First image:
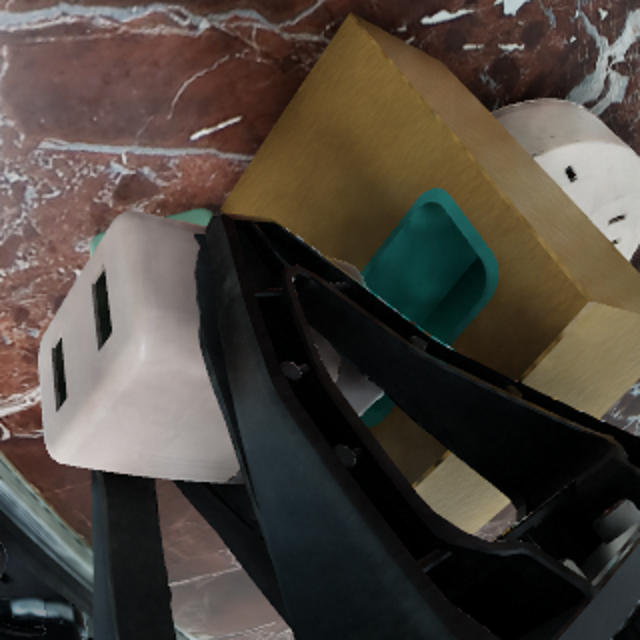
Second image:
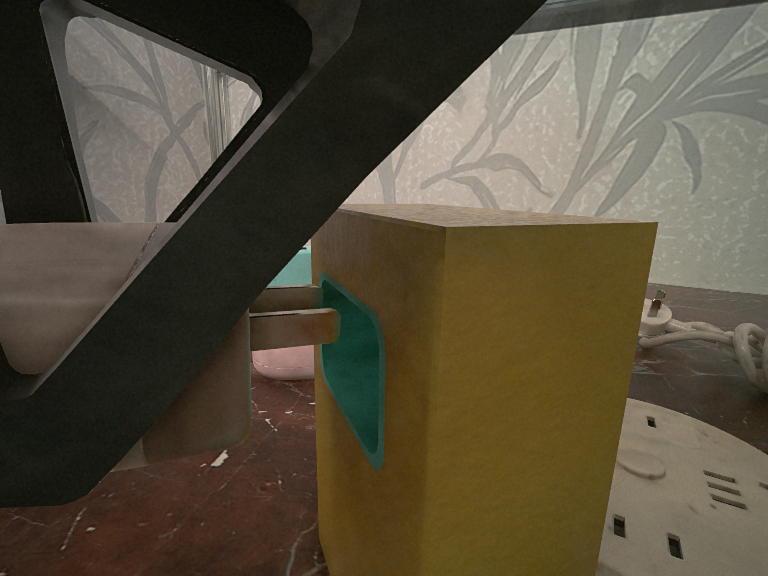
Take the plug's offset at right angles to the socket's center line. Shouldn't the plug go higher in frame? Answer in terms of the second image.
No
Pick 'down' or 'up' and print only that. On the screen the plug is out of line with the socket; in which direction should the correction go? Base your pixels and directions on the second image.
down
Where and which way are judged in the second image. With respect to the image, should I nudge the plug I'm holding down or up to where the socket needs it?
down
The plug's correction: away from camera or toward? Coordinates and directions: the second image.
Away from the camera.
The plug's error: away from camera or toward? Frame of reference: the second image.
Toward the camera.
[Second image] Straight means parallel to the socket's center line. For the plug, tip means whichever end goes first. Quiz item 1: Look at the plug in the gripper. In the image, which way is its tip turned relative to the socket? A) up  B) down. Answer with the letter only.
B
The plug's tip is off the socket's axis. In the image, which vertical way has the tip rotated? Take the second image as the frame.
Down
